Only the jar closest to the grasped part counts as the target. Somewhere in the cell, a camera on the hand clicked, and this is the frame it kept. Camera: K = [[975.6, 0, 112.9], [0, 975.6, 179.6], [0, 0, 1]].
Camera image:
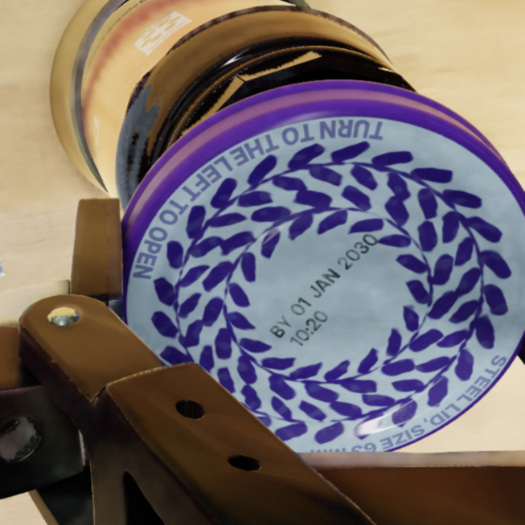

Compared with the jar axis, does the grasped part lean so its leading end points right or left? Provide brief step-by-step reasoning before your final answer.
Leading end at [317, 273]
10 mm back along its center line: [330, 307]
If it were straight, that would be at [339, 296]
The difference has a component of 8.2 px left
At about 6.38 px/mm, that's 8.2 / 6.38 = 1.3 mm
Its rear end leans asin(1.3 / 10) = 7° that way, so its leading end points right
Answer: right
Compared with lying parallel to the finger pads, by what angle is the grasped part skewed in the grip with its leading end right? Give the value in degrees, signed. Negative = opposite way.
0
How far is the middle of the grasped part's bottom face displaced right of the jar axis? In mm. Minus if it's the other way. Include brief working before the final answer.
Leading end at [317, 273], jar at [318, 208]
Gap along the axis ≈ 34.6 mm
Pushed straight on, it lands at [258, 209]
Its miss has a component of 60.2 px left
Scale that way ≈ 4.96 px/mm
Offset = 60.2 / 4.96 = 12.1 mm
Answer: -12.1
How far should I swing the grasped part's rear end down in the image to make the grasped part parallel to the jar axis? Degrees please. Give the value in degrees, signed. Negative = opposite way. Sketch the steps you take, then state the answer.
Leading end at [317, 273]
10 mm back along its center line: [330, 307]
If it were straight, that would be at [339, 296]
The difference has a component of 11.2 px down in the image
At about 6.17 px/mm, that's 11.2 / 6.17 = 1.8 mm
Its rear end leans asin(1.8 / 10) = 10° that way, so its leading end points up in the image
Answer: -10
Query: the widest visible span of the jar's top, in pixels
302
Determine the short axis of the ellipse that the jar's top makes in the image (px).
271
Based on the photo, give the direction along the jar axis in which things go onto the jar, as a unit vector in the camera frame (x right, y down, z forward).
[-0.13, -0.26, 0.96]
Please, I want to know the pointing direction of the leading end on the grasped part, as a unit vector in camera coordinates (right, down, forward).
[0.00, -0.44, 0.90]
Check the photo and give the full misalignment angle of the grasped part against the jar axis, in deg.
13
